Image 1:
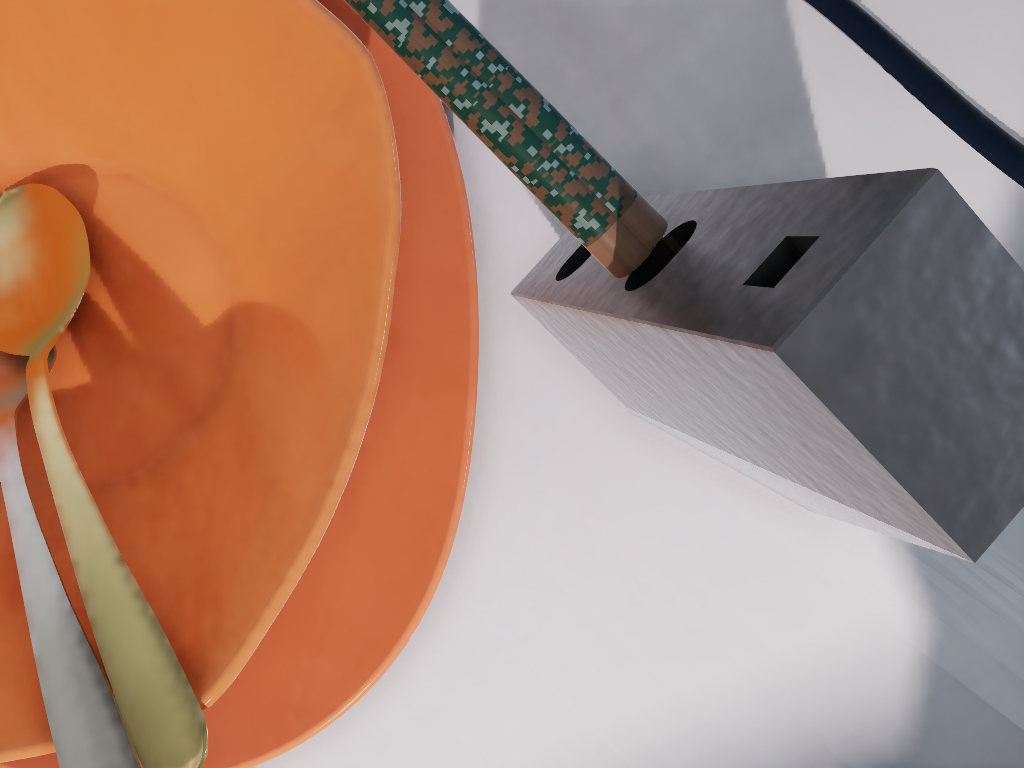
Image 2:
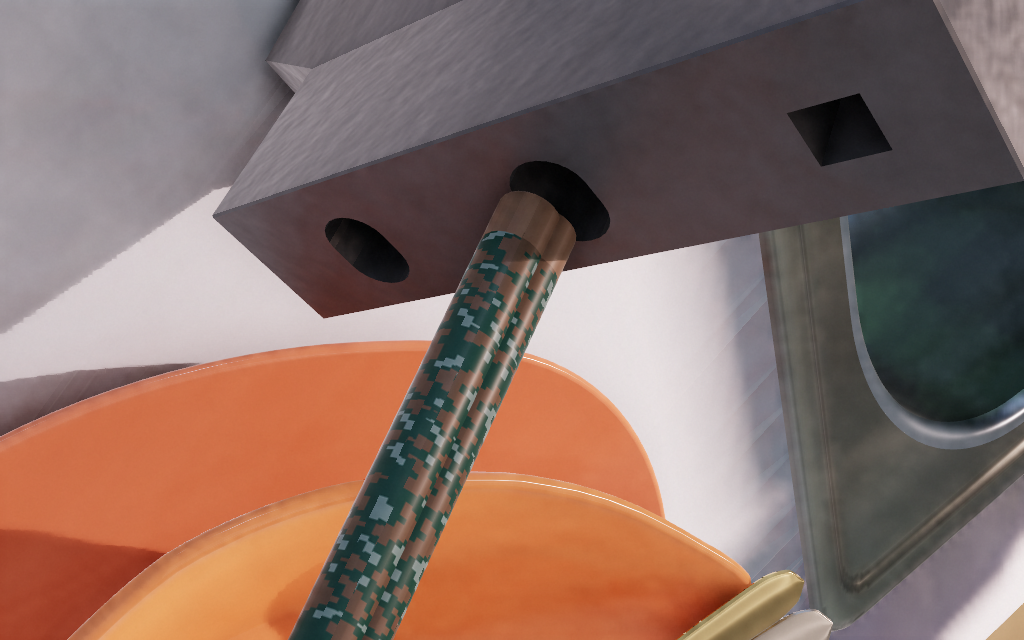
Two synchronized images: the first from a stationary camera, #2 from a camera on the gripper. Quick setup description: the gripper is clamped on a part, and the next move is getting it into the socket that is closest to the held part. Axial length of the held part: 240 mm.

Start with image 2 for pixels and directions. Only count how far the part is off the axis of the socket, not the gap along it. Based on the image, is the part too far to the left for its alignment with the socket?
Yes

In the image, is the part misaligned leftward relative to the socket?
Yes

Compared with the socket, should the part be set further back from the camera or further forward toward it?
Further forward
